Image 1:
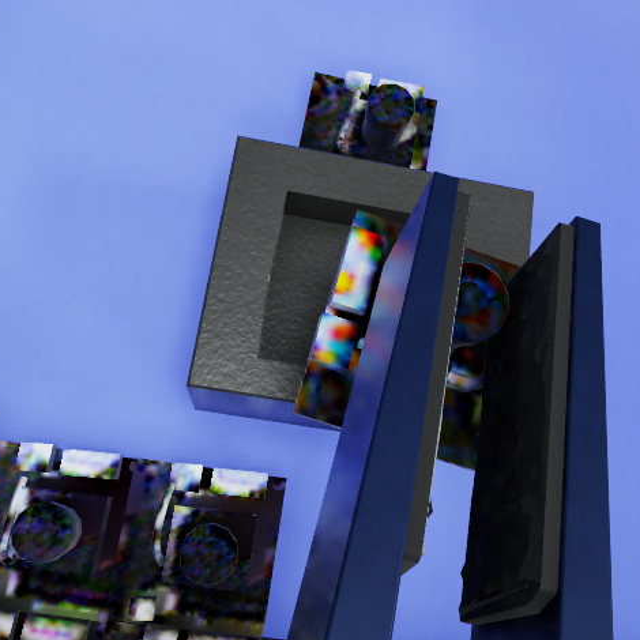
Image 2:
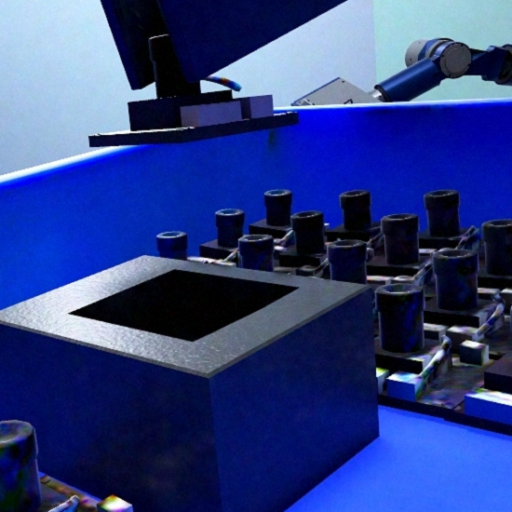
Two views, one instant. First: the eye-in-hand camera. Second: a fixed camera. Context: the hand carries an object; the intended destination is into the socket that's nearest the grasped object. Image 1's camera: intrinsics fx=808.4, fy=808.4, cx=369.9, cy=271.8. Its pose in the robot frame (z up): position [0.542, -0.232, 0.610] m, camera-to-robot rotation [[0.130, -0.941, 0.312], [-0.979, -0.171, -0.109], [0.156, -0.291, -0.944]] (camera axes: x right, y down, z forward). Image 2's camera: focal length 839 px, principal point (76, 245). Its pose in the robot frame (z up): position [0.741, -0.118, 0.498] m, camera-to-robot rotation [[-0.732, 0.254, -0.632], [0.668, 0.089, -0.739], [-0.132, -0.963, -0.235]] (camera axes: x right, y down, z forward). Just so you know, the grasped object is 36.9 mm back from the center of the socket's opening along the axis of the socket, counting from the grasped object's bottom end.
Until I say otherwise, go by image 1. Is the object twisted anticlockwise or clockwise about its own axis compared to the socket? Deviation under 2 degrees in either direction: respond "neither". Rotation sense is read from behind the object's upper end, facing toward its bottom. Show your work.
Across its bottom, its midline runs from (324, 310) to (520, 375)
Matched to the socket, that would run from (320, 325) to (522, 361)
So it's rolled about 8° clockwise
Answer: Clockwise
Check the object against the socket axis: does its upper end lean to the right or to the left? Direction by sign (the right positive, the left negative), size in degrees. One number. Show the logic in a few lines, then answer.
Bottom at (423, 343)
20 mm back along its center line: (456, 325)
If it were straight, that would be at (451, 316)
The difference has a component of 4.8 px to the right
At about 6.23 px/mm, that's 4.8 / 6.23 = 0.8 mm
Its upper end leans asin(0.8 / 20) = 2° that way, so its bottom points to the left
Answer: 2
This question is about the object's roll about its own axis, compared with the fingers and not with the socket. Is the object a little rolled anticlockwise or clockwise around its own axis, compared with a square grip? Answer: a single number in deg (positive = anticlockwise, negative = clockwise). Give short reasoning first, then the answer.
Across its bottom, its midline runs from (324, 310) to (520, 375)
Square in the fingers, that would run from (323, 314) to (521, 371)
So it's rolled about 3° clockwise
Answer: -3
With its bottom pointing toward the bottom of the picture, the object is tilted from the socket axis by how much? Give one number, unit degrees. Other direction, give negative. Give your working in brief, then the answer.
Bottom at (423, 343)
20 mm back along its center line: (456, 325)
If it were straight, that would be at (451, 316)
The difference has a component of 7.9 px toward the bottom of the picture
At about 6.24 px/mm, that's 7.9 / 6.24 = 1.3 mm
Its upper end leans asin(1.3 / 20) = 4° that way, so its bottom points toward the top of the picture
Answer: -4
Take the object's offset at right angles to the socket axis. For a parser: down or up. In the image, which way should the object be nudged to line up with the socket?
up
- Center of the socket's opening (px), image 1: (358, 286)
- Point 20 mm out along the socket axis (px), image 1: (372, 259)
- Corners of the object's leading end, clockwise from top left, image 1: (355, 214), (543, 280), (495, 478), (291, 413)
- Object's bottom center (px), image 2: (191, 136)
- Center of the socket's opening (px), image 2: (183, 300)
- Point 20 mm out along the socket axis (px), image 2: (174, 221)
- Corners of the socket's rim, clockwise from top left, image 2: (66, 313), (174, 269), (302, 287), (195, 342)
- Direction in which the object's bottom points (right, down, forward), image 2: [0.12, 0.98, 0.16]
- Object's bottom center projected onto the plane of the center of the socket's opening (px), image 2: (205, 273)
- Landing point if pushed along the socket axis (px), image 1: (387, 378)
